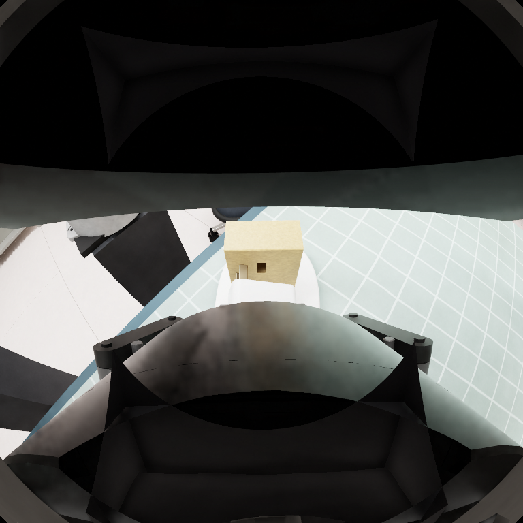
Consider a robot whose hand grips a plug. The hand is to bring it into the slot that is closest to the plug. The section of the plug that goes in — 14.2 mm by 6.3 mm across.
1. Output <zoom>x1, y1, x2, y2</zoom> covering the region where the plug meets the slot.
<zoom>200, 220, 300, 320</zoom>
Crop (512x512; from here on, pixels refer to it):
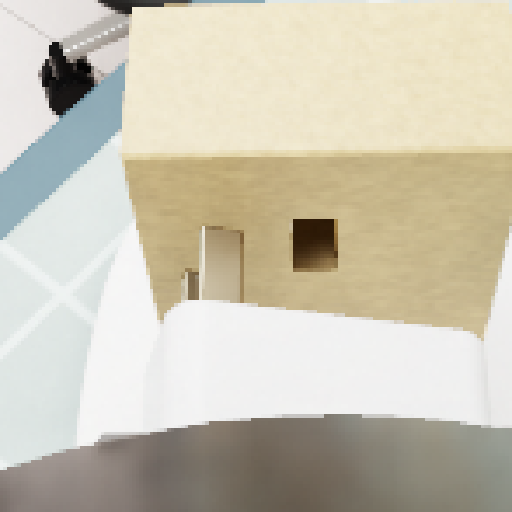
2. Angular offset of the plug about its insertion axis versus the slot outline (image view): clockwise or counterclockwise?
clockwise
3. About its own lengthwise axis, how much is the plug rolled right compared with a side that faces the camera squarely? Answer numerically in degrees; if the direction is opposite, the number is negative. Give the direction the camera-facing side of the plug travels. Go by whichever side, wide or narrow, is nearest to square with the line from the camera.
11
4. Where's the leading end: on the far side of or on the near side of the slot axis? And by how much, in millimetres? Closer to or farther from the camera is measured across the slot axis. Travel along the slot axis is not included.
Near side, 4.3 mm
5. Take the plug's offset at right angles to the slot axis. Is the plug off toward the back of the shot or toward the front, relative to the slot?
Toward the front
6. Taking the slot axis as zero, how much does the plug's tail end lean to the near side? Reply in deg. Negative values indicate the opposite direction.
0
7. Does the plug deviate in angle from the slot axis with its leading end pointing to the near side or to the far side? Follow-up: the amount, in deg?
0 degrees
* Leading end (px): (212, 251)
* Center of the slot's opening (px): (314, 245)
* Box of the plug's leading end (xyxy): [182, 223, 244, 278]
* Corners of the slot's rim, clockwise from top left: (290, 219), (338, 218), (337, 270), (292, 271)
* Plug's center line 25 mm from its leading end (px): (208, 405)
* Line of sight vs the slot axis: 59 degrees
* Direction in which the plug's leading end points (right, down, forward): [-0.02, -0.83, 0.55]
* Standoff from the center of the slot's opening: 3.7 mm
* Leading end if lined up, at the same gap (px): (315, 267)
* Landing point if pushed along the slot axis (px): (213, 230)
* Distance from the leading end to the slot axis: 15.9 mm
